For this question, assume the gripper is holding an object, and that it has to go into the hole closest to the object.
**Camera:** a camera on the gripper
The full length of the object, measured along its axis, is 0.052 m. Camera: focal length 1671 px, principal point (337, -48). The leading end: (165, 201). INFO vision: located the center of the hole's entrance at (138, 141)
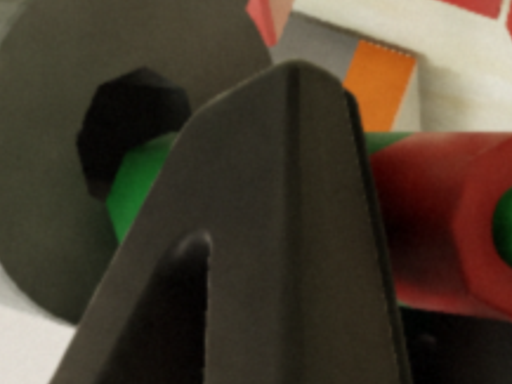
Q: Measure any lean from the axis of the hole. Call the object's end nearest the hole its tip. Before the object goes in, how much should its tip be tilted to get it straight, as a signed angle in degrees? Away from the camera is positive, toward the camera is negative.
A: -8°

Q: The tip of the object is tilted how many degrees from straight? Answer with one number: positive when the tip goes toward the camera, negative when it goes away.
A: -8°

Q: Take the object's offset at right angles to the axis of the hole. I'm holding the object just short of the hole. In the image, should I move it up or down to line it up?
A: up

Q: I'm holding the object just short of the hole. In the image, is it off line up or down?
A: down

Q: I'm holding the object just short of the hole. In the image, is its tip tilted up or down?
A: Down

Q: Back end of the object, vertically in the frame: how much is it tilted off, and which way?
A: 4°, up

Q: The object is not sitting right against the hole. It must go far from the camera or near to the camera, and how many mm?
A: Near to the camera, by 3.7 mm.

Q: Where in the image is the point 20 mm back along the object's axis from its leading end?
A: (283, 210)

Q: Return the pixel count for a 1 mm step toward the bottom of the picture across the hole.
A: 10.9

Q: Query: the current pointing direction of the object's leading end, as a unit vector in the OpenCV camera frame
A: [-0.57, 0.09, 0.81]

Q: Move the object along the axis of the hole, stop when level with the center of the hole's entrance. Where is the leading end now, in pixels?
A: (160, 200)
